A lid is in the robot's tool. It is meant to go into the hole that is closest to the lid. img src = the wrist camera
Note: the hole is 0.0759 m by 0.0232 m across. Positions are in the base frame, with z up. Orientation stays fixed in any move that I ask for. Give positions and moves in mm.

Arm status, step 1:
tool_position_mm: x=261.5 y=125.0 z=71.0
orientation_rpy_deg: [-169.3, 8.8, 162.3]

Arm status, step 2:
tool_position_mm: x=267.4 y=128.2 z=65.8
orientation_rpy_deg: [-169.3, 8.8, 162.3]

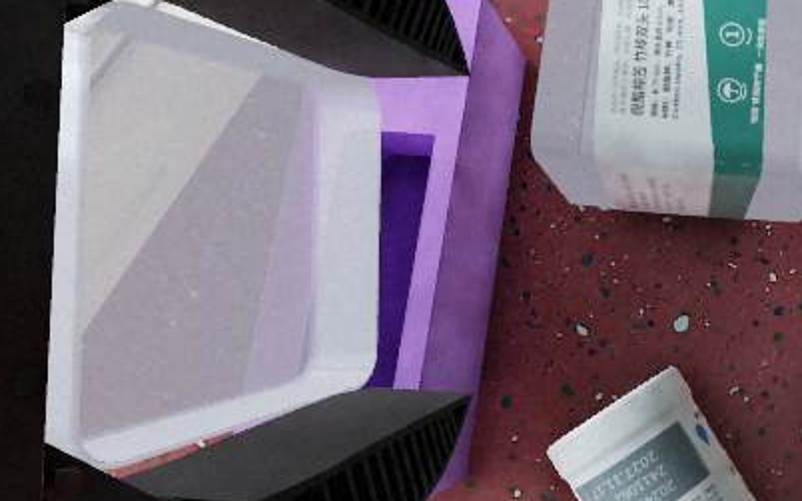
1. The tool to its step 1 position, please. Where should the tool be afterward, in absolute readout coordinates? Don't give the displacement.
x=261.5 y=125.0 z=71.0
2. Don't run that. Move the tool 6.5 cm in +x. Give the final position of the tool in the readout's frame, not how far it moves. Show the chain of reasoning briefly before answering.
Now at x=267.4 y=128.2 z=65.8
Move by x=65.0 y=0.0 z=0.0
x: 267.4 + 65.0 = 332.4
y: 128.2 + 0.0 = 128.2
z: 65.8 + 0.0 = 65.8
Final answer: x=332.4 y=128.2 z=65.8
